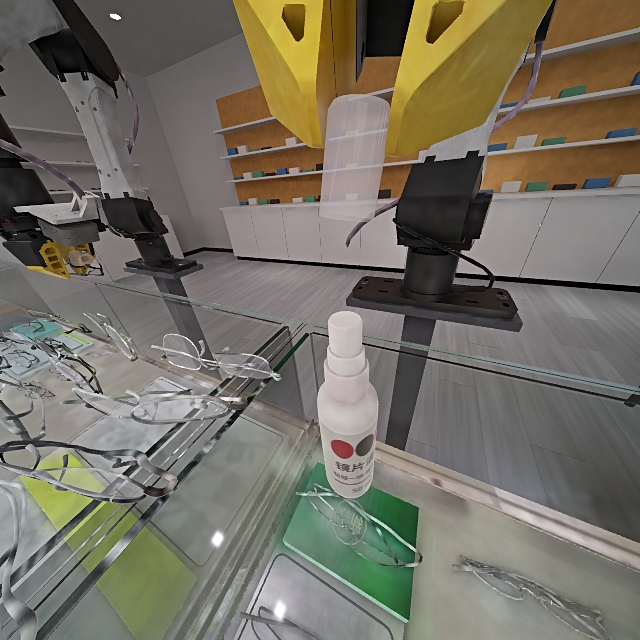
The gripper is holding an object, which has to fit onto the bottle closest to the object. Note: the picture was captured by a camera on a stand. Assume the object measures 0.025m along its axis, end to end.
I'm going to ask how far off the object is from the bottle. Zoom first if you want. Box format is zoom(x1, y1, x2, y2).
zoom(220, 70, 570, 420)
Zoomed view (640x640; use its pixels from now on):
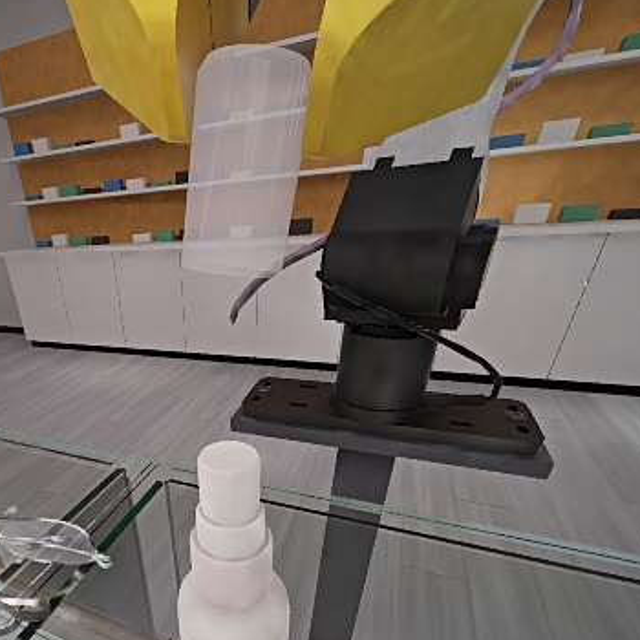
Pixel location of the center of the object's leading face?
(230, 270)
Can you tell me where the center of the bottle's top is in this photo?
(228, 454)
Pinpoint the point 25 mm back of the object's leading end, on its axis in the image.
(257, 65)
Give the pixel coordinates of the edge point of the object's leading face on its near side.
(231, 275)
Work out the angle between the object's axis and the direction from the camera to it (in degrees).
85°
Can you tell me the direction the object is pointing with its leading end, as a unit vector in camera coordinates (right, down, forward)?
[-0.08, 0.86, 0.51]
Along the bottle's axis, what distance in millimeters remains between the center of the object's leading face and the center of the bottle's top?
33.4 mm
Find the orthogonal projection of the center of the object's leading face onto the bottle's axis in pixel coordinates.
(226, 273)
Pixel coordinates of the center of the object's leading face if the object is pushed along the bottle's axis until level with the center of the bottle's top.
(231, 445)
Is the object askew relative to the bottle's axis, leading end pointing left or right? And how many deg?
left, 9°
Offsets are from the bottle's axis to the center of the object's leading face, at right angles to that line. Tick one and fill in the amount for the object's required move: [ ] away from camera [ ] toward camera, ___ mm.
Toward camera, 3.6 mm
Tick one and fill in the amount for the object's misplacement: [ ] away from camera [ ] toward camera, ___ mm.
Away from camera, 3.6 mm
